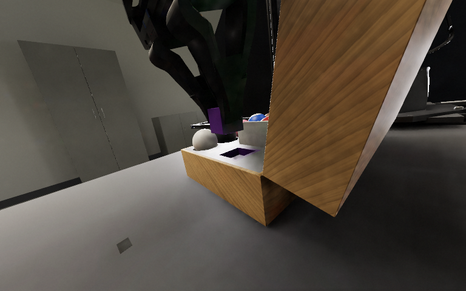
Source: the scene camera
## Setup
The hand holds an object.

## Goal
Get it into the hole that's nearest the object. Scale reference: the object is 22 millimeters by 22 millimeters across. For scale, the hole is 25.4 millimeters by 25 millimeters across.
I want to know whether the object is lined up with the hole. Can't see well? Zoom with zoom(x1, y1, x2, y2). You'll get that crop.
zoom(170, 70, 270, 170)
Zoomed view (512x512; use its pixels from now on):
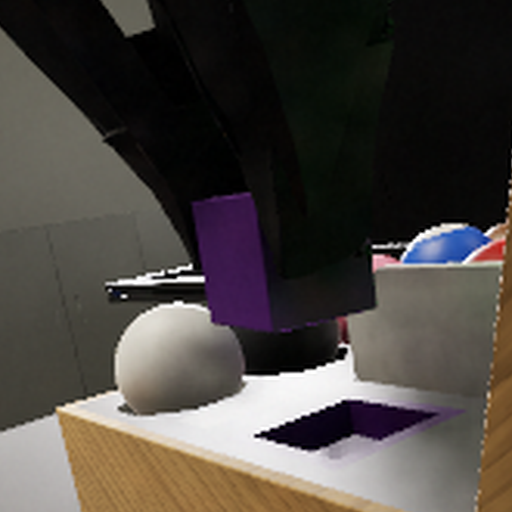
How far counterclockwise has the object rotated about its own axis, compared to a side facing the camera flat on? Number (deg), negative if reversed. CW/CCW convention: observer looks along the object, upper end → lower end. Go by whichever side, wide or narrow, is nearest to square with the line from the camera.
32
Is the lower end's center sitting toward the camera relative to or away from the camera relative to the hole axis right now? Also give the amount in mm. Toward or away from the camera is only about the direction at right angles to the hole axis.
away, 0.7 mm
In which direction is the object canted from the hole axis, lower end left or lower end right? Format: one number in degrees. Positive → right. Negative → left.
-2
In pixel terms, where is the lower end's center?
(293, 316)
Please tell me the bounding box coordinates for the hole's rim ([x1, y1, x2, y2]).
[249, 398, 440, 460]
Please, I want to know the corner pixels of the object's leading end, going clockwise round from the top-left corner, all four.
(209, 324), (308, 302), (380, 308), (273, 334)
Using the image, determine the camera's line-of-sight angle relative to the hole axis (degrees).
72°
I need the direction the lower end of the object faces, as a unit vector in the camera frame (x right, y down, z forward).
[0.12, 0.96, 0.25]
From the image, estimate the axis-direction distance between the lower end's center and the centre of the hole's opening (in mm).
21.2 mm
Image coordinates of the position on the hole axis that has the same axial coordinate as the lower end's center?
(326, 312)
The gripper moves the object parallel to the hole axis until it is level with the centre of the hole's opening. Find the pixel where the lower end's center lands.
(311, 429)
